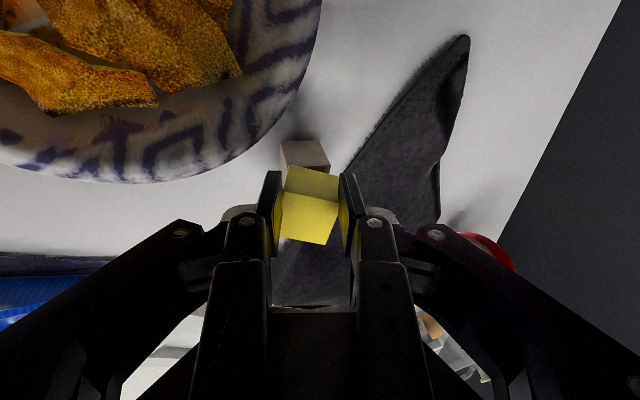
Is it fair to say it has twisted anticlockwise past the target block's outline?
No
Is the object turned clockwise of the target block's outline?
Yes.
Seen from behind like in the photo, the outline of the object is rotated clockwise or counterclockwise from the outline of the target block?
clockwise
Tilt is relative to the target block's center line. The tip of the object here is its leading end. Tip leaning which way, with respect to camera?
Away from the camera.
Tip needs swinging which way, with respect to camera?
Toward the camera.
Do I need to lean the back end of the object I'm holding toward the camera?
No.
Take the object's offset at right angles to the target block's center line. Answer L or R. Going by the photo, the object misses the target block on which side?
L
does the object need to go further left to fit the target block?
no
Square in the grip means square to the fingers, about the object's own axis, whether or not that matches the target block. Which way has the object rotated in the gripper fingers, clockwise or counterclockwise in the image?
Clockwise
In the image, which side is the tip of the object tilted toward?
Right
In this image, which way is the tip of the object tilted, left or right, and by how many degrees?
Right, 11 degrees
